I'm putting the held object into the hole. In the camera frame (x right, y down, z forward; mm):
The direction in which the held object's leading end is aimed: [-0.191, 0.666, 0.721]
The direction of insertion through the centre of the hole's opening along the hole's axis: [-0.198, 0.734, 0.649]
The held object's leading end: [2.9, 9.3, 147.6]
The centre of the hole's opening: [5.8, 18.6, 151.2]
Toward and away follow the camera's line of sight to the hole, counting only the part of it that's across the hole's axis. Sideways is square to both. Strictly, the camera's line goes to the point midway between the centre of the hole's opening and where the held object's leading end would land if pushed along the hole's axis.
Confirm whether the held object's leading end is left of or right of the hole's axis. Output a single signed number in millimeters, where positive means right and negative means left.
-5.4
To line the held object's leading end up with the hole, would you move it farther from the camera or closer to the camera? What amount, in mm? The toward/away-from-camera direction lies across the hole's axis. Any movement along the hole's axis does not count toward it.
Closer, 2.2 mm
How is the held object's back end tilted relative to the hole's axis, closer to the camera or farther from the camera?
Closer
